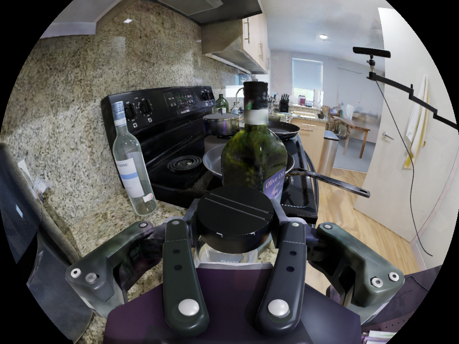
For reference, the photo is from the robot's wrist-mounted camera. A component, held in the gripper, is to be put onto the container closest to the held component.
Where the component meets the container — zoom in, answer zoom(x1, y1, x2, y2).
zoom(160, 160, 330, 330)
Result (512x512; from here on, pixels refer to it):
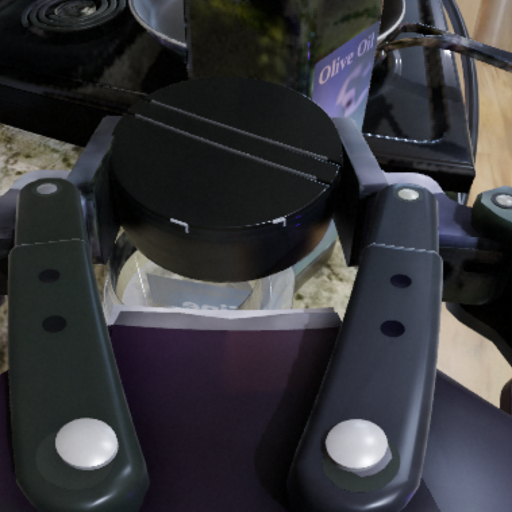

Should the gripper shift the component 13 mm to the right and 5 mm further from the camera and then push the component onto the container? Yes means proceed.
No. That move goes the wrong way. Move the component 13 mm to the left and 5 mm further from the camera. Then guide it straight on.
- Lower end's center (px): [225, 195]
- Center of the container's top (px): [183, 261]
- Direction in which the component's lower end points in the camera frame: [0.02, 0.89, 0.46]
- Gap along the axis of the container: 36 mm
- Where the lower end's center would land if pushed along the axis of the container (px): [226, 270]
